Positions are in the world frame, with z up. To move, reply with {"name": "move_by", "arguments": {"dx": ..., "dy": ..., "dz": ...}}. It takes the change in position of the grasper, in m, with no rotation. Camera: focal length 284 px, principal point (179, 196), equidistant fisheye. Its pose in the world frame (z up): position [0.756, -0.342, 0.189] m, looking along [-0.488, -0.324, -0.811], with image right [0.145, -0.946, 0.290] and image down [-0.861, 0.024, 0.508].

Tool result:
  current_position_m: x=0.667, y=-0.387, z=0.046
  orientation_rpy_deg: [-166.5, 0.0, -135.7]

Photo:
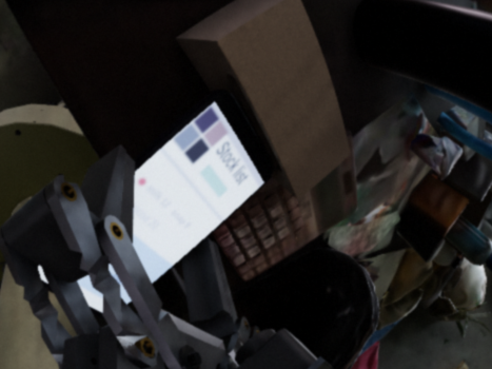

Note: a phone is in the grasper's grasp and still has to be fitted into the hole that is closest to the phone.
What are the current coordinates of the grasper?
x=0.667, y=-0.387, z=0.046
